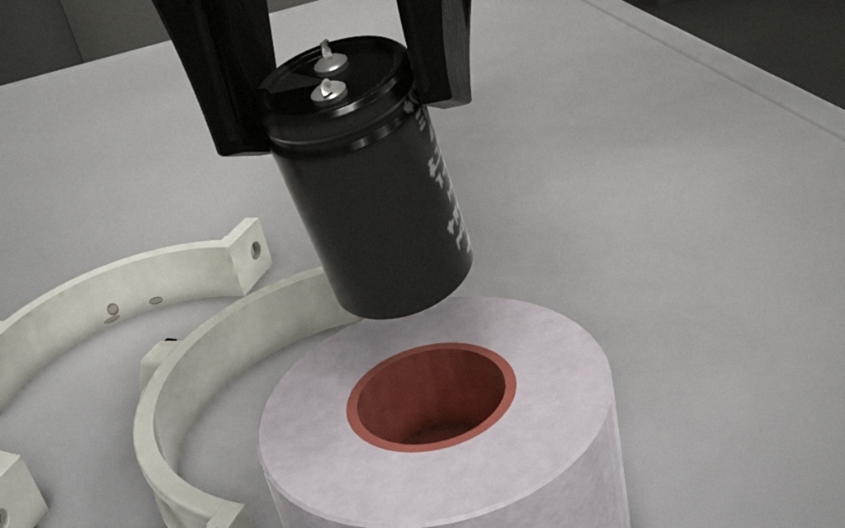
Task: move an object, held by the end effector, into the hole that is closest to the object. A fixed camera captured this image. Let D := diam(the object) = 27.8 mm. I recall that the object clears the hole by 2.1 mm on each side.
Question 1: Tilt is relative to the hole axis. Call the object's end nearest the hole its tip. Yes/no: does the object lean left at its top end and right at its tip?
yes

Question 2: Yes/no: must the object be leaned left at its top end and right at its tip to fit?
no

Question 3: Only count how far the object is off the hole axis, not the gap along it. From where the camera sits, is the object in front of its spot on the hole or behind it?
in front

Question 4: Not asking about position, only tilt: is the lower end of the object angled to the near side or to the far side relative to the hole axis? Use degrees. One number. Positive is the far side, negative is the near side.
7

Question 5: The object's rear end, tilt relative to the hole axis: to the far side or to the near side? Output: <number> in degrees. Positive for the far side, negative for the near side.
-7
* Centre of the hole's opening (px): (430, 393)
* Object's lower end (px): (404, 274)
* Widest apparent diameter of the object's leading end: 144 px
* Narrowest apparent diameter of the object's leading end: 86 px
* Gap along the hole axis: 31.8 mm
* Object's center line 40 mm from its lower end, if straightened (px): (357, 78)
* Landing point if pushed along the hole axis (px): (435, 403)
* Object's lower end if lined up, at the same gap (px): (399, 265)
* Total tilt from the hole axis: 9 degrees
